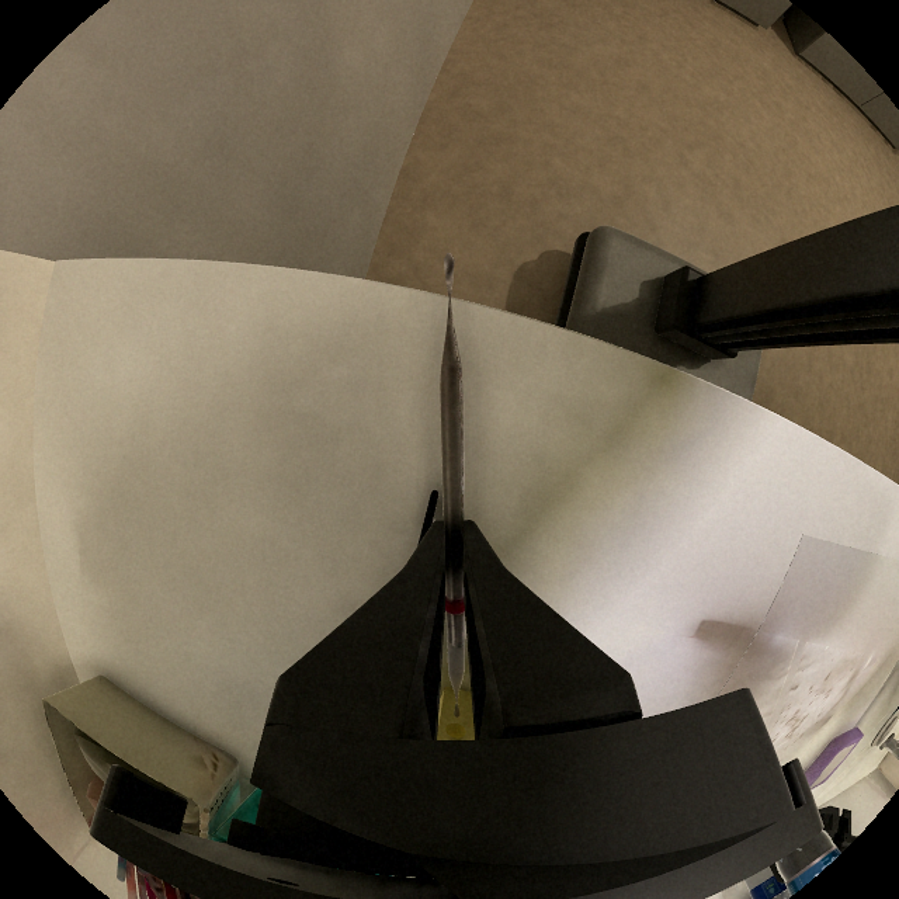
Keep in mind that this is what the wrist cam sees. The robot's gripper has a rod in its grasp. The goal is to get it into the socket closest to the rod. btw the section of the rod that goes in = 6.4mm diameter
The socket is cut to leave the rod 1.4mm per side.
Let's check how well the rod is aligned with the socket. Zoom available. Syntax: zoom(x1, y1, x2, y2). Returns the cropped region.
zoom(390, 640, 540, 790)
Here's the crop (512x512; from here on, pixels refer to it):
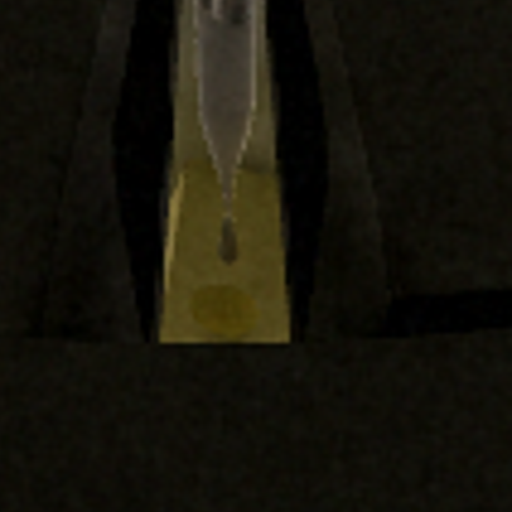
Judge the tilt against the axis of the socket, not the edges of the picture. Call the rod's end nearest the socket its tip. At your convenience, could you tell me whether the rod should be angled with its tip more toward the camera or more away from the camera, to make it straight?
Toward
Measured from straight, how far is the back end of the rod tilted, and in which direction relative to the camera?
12°, toward the camera
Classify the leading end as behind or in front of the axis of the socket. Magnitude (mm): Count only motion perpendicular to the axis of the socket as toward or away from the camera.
behind, 5.8 mm
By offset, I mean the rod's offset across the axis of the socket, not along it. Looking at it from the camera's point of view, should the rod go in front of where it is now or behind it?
front
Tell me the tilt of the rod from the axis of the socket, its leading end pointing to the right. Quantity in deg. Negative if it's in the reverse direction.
+12
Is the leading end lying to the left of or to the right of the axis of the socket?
left
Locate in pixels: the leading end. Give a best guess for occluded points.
[228, 262]
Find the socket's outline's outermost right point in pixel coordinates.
[257, 321]
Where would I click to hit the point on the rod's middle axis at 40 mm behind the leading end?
[225, 71]
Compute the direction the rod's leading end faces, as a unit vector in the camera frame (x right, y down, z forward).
[0.02, 0.96, 0.29]
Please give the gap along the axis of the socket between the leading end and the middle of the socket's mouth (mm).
3.0 mm
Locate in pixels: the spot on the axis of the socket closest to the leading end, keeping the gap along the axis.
[230, 296]
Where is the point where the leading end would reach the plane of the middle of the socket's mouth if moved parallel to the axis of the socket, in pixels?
[223, 276]
